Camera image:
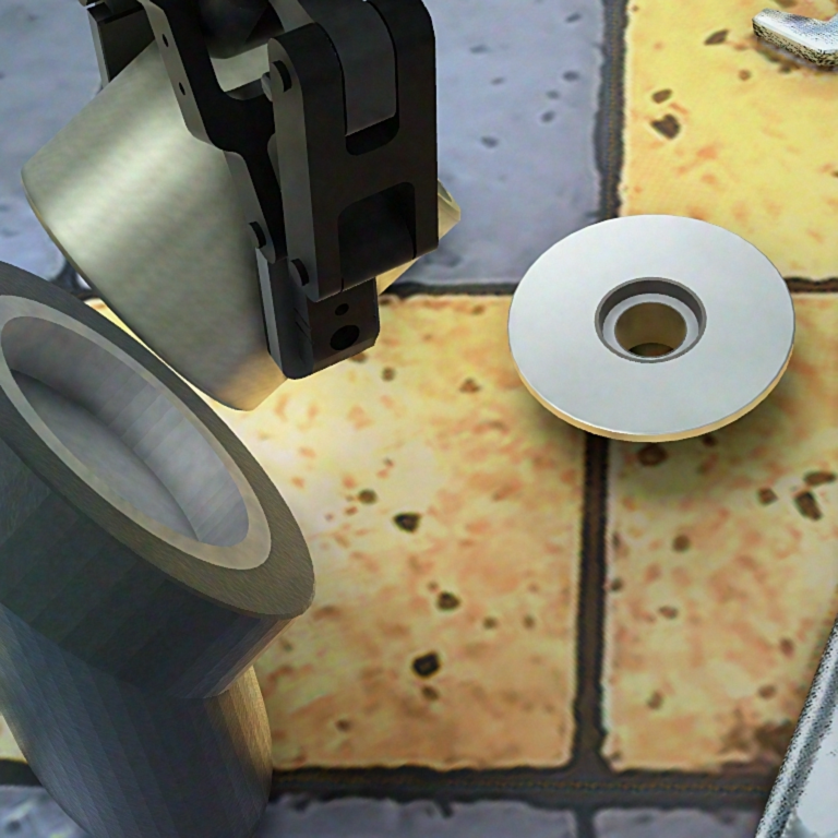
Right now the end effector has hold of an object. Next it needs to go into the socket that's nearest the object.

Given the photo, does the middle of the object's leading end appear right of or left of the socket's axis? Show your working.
Leading end at (137, 291), socket at (128, 429)
Gap along the axis ≈ 28.7 mm
Pushed straight in, it lands at (49, 387)
Its miss has a component of 86.2 px left
Scale that way ≈ 4.69 px/mm
Offset = 86.2 / 4.69 = 18.4 mm
=> Left

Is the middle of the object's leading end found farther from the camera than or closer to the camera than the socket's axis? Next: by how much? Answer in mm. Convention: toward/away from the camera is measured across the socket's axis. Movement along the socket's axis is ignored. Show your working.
Leading end at (137, 291), socket at (128, 429)
Gap along the axis ≈ 28.7 mm
Pushed straight in, it lands at (49, 387)
Its miss has a component of 21.7 px closer to the camera
Scale that way ≈ 1.55 px/mm
Offset = 21.7 / 1.55 = 14.0 mm
=> 14.0 mm closer

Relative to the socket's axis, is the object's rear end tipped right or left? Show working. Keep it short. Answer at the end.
Leading end at (137, 291)
20 mm back along its center line: (206, 226)
If it were straight, that would be at (200, 222)
The difference has a component of 7.2 px right
At about 4.88 px/mm, that's 7.2 / 4.88 = 1.5 mm
Its rear end leans asin(1.5 / 20) = 4° that way, so its leading end points left
=> Right

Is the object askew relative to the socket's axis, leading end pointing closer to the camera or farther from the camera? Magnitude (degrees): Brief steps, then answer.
If it were straight, the object would be seen about 74° from end-on
It's seen about 79° from end-on
Its rear end leans 79 - 74 = 5° farther from the camera, so its leading end points closer to the camera
=> 5 degrees closer
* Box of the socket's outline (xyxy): [1, 316, 248, 545]
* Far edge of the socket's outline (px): (159, 391)
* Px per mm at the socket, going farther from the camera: 1.5
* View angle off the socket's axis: 71 degrees
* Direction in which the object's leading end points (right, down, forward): [-0.73, 0.67, 0.13]
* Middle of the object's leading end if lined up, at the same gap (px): (214, 336)
